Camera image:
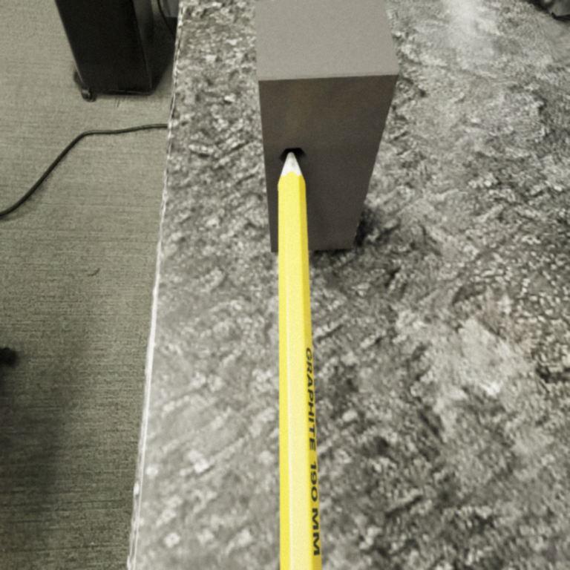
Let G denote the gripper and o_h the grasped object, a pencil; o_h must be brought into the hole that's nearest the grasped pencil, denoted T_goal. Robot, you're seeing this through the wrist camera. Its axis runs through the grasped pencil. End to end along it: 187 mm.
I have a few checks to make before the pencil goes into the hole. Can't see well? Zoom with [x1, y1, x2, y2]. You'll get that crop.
[210, 120, 360, 270]
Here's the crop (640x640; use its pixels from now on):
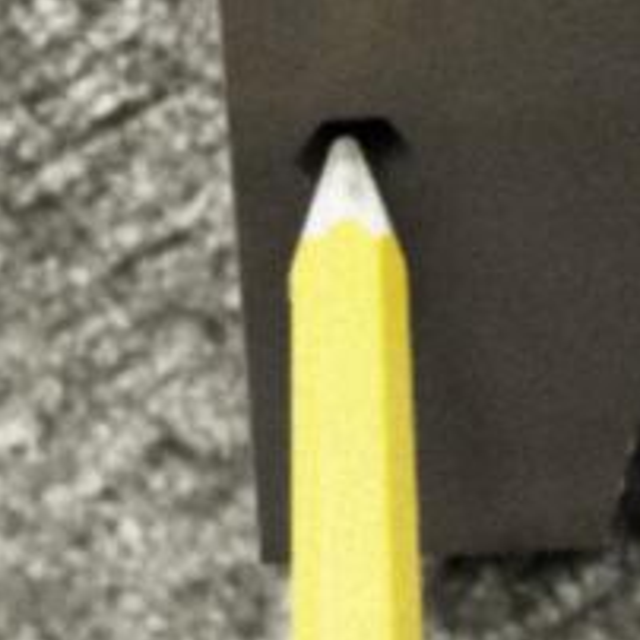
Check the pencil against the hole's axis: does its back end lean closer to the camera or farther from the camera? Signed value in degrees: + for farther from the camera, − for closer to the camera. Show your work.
If it were straight, the pencil would be seen about 48° from end-on
It's seen about 45° from end-on
Its back end leans 48 - 45 = 3° closer to the camera, so its leading end points farther from the camera
Final answer: -3
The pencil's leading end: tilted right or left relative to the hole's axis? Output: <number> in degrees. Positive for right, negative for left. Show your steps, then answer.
Leading end at (345, 142)
30 mm back along its center line: (354, 503)
If it were straight, that would be at (373, 517)
The difference has a component of 18.1 px left
At about 16.13 px/mm, that's 18.1 / 16.13 = 1.1 mm
Its back end leans asin(1.1 / 30) = 2° that way, so its leading end points right
Final answer: 2
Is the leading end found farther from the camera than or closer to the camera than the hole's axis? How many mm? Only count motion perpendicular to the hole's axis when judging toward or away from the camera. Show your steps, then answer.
Leading end at (345, 142), hole at (354, 156)
Gap along the axis ≈ 1.2 mm
Pushed straight in, it lands at (344, 130)
Its miss has a component of 27.6 px closer to the camera
Scale that way ≈ 9.86 px/mm
Offset = 27.6 / 9.86 = 2.8 mm
Final answer: closer, 2.8 mm
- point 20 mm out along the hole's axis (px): (372, 393)
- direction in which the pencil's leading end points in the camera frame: [-0.01, -0.88, 0.47]
